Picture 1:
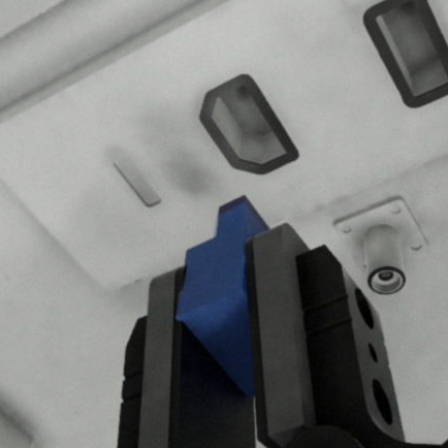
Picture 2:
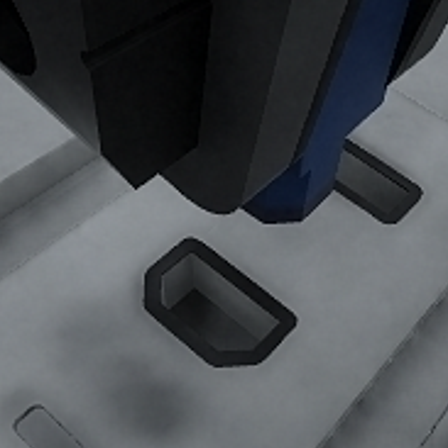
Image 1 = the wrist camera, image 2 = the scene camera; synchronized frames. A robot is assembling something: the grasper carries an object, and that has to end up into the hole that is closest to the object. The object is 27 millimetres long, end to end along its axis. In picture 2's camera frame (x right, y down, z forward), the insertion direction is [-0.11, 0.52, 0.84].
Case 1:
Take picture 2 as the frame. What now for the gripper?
Shift the object 3 mm left and 2 mm away from the camera. Then push it straight in.
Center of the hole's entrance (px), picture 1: (245, 130)
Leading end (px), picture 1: (252, 237)
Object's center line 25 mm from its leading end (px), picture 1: (245, 338)
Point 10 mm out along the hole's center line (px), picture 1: (243, 157)
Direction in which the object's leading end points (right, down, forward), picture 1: [0.06, -0.65, 0.76]
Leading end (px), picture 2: (239, 168)
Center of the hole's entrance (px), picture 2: (212, 304)
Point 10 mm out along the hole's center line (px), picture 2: (211, 268)
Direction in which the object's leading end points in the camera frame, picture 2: [-0.11, 0.54, 0.84]
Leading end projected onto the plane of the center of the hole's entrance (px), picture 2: (234, 314)
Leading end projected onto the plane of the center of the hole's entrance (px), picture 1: (258, 141)

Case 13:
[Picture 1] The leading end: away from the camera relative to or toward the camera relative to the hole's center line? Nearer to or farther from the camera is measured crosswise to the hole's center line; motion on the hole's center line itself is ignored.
Away

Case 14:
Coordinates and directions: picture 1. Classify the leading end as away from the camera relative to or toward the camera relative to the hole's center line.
Away
